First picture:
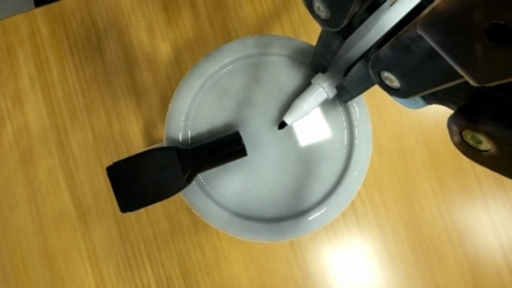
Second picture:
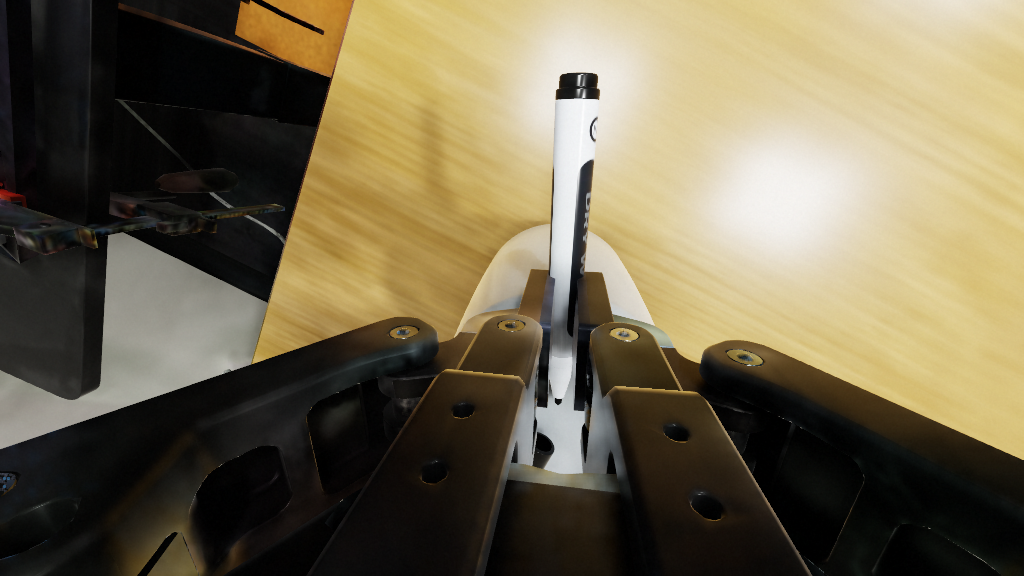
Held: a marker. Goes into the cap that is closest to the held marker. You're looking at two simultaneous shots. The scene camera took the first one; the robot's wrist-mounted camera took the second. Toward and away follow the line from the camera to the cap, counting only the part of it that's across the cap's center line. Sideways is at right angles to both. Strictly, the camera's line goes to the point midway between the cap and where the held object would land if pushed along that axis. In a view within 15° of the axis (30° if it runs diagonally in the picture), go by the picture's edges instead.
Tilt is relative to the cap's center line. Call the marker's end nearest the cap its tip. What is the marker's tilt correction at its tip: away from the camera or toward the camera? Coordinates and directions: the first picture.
The tip needs 3° toward the camera.
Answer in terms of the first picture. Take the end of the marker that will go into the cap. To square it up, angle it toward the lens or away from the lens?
Toward the lens
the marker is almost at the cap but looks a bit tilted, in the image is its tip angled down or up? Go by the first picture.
its tip is angled down.
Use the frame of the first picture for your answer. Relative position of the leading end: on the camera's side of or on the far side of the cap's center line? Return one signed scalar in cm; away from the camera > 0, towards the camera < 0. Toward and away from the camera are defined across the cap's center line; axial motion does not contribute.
+0.36
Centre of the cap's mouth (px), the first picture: (243, 142)
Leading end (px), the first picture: (277, 129)
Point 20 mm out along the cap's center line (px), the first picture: (296, 122)
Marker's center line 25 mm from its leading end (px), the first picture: (328, 82)
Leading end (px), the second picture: (557, 405)
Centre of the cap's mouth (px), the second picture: (541, 442)
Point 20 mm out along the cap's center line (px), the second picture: (567, 395)
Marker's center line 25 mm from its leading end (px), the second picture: (562, 338)
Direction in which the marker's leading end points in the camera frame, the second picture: [0.00, 0.92, 0.38]
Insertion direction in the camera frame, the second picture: [-0.39, 0.86, 0.32]
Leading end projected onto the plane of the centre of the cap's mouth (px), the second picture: (541, 435)
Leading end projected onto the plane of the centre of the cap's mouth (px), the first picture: (243, 142)
